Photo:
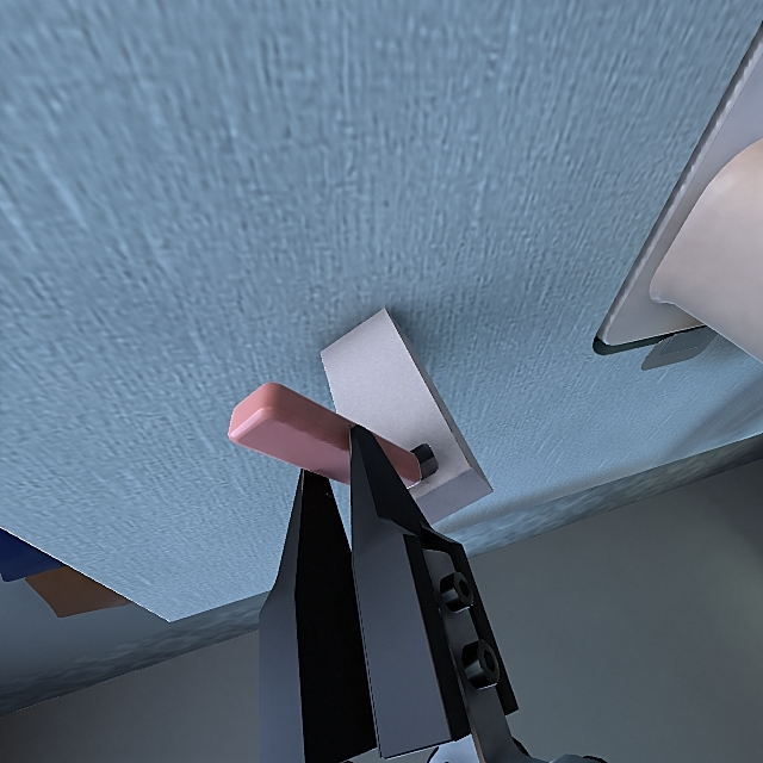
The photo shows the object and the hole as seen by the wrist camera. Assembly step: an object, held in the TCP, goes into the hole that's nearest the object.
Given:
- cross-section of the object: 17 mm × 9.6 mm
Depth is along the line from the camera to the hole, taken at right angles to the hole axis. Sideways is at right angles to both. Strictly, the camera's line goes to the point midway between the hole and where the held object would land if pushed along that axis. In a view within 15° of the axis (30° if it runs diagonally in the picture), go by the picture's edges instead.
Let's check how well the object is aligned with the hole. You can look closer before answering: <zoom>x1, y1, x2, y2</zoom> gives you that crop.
<zoom>190, 320, 460, 590</zoom>
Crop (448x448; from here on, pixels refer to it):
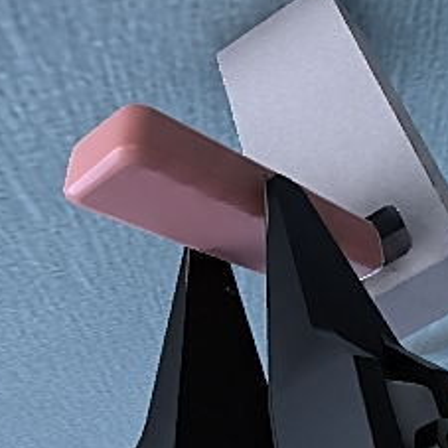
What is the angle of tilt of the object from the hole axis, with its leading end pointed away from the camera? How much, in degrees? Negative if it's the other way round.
-9
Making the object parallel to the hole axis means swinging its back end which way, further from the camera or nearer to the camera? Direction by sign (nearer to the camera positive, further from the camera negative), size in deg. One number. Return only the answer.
+9
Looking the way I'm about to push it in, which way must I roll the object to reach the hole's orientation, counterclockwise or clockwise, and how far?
Counterclockwise, 11°.
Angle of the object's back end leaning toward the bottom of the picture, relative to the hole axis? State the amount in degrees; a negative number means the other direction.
+8
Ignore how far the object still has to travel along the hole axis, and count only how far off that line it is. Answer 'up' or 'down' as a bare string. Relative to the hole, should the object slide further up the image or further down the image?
up
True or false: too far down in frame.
True
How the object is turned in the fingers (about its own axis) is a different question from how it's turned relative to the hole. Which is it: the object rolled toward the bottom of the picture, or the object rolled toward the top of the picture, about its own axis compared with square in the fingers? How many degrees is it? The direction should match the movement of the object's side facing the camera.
down, 7°
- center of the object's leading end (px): (353, 263)
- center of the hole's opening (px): (364, 247)
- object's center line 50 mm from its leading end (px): (138, 167)
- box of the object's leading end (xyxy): [320, 226, 389, 299]
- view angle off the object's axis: 42°
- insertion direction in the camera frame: [0.48, 0.50, 0.72]
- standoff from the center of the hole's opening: 1 mm
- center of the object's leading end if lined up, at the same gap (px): (361, 244)
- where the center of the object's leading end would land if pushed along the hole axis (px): (356, 265)
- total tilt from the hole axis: 12°
